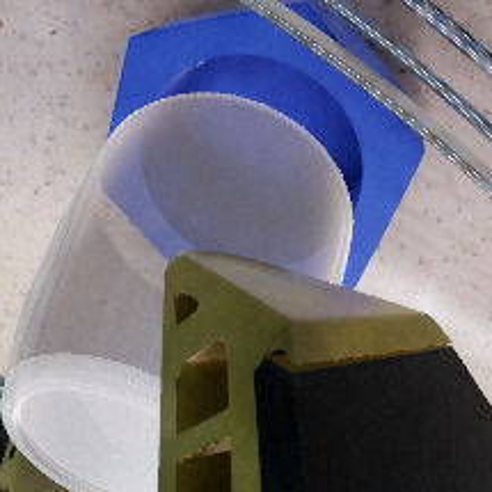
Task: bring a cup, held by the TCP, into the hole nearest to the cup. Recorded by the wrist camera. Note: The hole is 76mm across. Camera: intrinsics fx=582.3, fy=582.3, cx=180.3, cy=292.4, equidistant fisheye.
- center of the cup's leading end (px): (218, 215)
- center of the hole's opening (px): (247, 167)
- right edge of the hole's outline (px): (361, 186)
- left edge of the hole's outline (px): (140, 153)
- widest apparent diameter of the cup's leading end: 265 px
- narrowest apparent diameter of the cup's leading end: 211 px
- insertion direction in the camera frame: [0.34, -0.53, 0.77]
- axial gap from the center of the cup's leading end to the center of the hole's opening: 35.6 mm
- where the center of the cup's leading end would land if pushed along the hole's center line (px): (249, 169)
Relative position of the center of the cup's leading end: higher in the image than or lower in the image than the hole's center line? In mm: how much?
0.6 mm lower
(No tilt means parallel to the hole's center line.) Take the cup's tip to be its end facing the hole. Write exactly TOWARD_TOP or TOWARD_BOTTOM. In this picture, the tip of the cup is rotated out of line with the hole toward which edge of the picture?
TOWARD_TOP
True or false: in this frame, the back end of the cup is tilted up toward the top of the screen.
False
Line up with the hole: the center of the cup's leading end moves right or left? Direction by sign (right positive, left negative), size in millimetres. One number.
-0.9
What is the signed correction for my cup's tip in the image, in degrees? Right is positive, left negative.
3°
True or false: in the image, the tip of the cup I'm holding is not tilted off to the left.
False
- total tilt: 9°
